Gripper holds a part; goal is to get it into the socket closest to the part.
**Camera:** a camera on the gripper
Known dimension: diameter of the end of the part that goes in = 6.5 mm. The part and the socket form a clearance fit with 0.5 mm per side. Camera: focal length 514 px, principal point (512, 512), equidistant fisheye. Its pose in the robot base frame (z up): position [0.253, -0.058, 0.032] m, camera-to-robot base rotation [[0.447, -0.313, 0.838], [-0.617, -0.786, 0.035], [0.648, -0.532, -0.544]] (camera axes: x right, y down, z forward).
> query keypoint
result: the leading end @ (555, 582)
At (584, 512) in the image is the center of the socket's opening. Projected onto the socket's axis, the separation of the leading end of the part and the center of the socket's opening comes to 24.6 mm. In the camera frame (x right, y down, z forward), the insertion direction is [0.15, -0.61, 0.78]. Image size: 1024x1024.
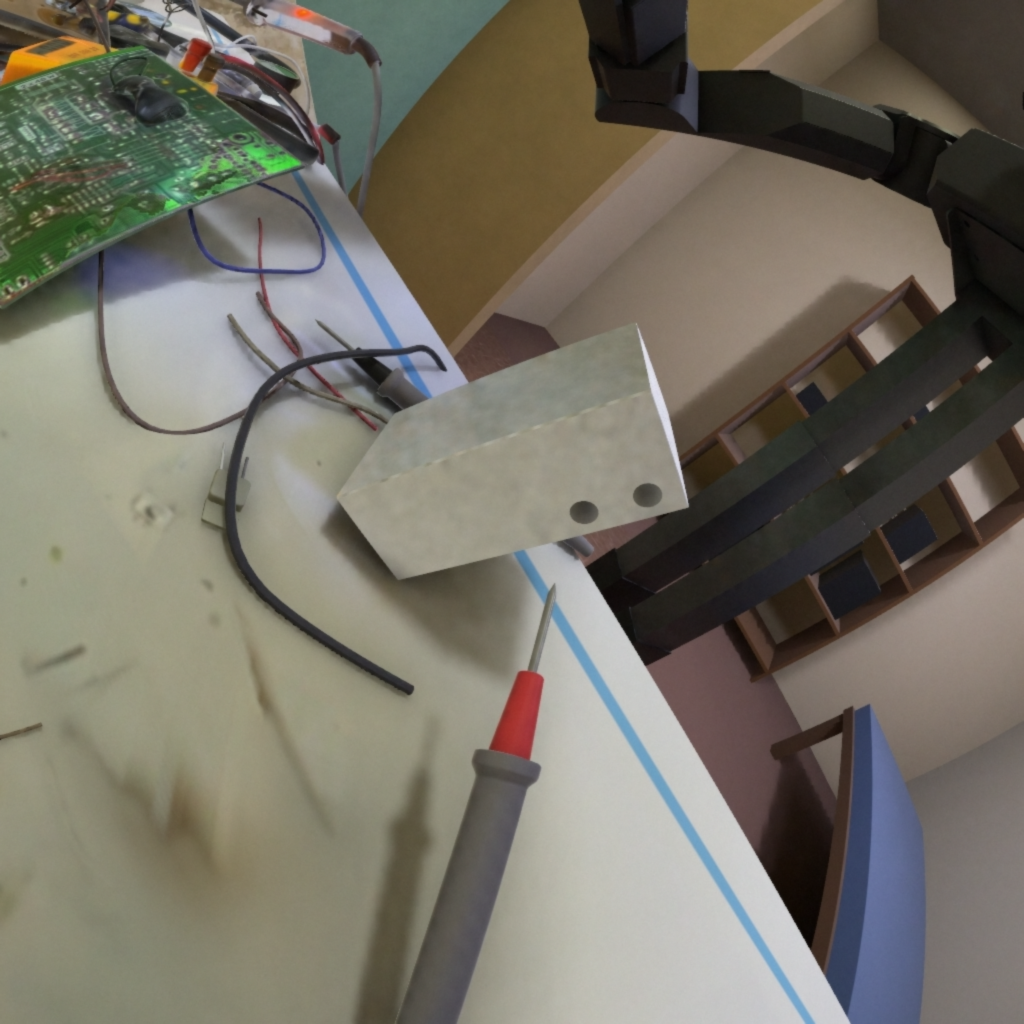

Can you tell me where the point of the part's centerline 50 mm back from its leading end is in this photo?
(493, 805)
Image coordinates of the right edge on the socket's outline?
(598, 514)
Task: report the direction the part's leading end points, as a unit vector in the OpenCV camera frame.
[0.26, -0.81, 0.53]
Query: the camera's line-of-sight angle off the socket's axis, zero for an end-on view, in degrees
37.9 degrees
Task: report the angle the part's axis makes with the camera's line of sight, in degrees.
64.1 degrees
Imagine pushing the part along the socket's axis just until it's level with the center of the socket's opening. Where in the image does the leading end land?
(563, 514)
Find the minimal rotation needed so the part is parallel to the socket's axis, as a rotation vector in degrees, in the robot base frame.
[-8, 16, -6]
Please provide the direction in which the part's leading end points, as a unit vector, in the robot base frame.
[0.81, 0.49, 0.31]
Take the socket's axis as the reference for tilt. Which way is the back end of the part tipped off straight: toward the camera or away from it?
The back end is tipped away from the camera.
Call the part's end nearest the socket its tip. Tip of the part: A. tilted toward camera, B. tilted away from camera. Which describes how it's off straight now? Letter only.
A
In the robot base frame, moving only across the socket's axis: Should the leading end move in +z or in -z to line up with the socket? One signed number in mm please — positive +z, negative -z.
4.4
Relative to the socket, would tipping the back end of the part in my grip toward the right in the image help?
Yes
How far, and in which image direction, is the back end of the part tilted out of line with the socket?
7.1° to the left
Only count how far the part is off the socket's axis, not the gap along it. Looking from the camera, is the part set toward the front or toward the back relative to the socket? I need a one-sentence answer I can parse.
It is set toward the back.
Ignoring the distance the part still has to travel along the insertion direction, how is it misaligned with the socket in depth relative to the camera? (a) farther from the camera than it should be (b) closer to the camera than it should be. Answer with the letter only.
a
